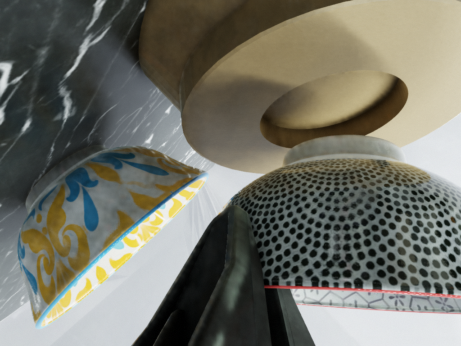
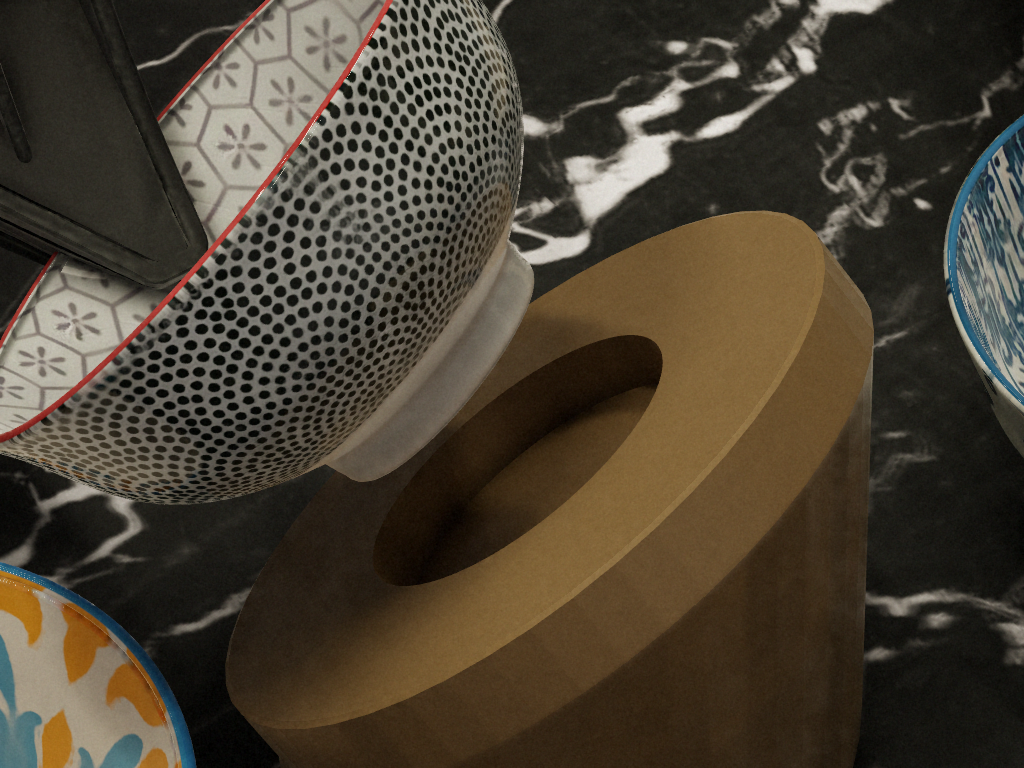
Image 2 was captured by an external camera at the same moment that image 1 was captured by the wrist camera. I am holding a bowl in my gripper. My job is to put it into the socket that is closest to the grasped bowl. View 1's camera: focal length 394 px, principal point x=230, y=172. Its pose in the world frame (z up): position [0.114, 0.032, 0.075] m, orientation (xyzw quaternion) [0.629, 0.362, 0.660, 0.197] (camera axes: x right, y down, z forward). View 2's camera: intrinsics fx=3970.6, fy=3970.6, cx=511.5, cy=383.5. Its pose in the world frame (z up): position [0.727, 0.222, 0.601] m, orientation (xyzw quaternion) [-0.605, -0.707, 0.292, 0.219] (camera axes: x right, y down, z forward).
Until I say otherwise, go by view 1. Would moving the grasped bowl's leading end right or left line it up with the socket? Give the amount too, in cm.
0.0 cm
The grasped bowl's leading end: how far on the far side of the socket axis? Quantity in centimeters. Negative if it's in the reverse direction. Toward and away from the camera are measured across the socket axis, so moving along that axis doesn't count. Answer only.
0.0
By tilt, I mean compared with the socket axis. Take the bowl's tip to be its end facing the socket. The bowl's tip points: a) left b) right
b
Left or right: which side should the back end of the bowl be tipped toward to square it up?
Right
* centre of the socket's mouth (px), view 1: x=331, y=116
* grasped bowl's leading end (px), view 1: x=341, y=158
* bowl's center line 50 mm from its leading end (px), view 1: x=344, y=281
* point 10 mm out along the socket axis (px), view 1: x=336, y=136
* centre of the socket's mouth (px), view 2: x=515, y=458
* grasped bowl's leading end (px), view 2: x=444, y=374
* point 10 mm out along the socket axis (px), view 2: x=481, y=417
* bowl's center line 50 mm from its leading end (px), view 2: x=225, y=195
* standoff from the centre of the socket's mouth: 2.1 cm
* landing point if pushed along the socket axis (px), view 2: x=515, y=459
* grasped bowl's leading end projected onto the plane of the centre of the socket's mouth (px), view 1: x=331, y=116
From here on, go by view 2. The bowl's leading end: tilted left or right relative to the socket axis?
right
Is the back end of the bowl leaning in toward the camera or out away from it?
away
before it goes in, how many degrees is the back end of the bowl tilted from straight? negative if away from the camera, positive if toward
-3°
